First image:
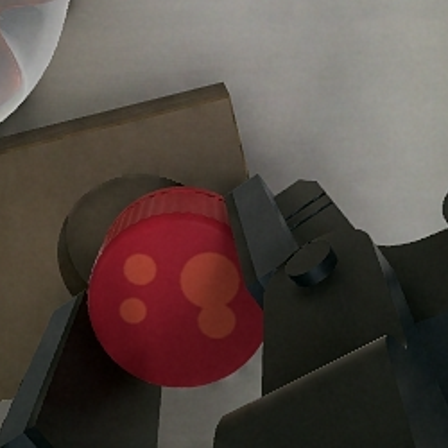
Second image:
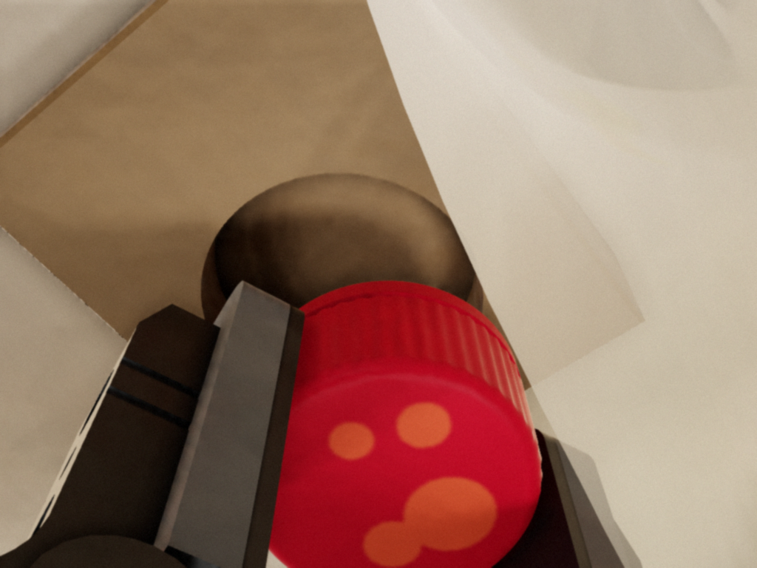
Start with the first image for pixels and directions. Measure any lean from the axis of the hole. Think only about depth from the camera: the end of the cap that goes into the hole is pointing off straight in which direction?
Away from the camera
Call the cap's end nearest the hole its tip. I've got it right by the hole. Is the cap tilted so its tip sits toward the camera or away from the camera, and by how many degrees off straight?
Tip away from the camera, 3°
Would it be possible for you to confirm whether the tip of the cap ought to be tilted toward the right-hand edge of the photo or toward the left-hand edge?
It ought to be tilted toward the left-hand edge.
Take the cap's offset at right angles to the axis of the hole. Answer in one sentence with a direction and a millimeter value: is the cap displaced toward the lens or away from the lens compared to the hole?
It is displaced 2.7 mm toward the lens.
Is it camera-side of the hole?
Yes.
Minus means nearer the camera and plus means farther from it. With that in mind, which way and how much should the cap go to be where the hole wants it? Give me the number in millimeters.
+2.7 mm
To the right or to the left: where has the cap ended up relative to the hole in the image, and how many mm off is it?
To the right, 7.9 mm
